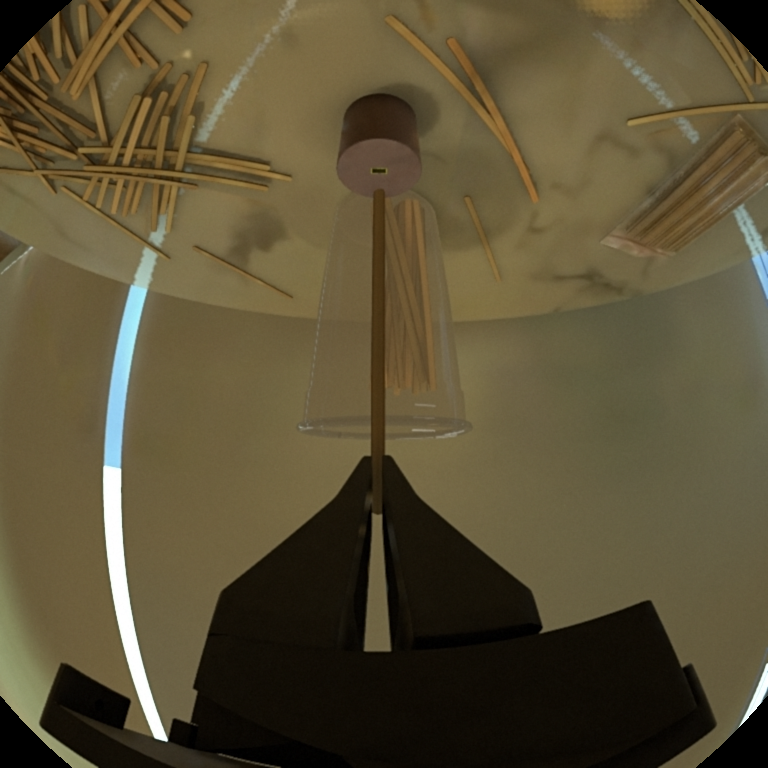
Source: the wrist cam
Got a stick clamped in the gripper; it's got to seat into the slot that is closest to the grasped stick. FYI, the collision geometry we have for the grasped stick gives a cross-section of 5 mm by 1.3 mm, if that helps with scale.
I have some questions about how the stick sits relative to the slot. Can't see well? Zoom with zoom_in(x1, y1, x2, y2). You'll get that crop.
zoom_in(340, 140, 460, 260)
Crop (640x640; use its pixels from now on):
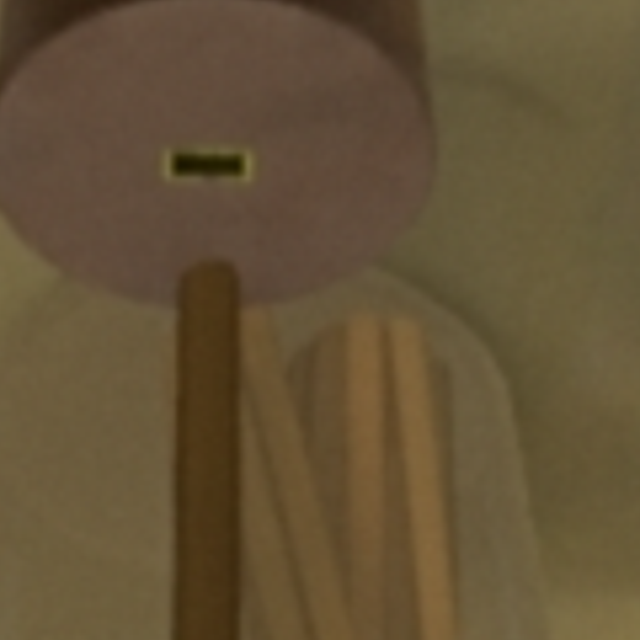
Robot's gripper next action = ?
Swing the stick's back end 5 degrees towards the camera, pivoting on its leading end. Turn it 21 degrees clockwise, as seen from its back end. Move the stick 4 mm away from the camera. Then slide it straight in.
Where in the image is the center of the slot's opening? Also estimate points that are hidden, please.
[208, 164]
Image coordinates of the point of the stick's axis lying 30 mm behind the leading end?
[207, 561]
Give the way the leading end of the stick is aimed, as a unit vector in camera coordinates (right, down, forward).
[0.00, -0.99, 0.13]
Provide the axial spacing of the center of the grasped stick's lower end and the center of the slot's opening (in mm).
17 mm
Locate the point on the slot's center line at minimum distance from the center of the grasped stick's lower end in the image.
[206, 294]
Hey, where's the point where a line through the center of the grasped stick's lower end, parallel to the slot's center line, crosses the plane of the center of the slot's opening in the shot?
[212, 134]
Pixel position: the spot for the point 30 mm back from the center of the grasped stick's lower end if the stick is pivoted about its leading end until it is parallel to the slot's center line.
[207, 541]
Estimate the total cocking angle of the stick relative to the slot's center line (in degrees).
5 degrees
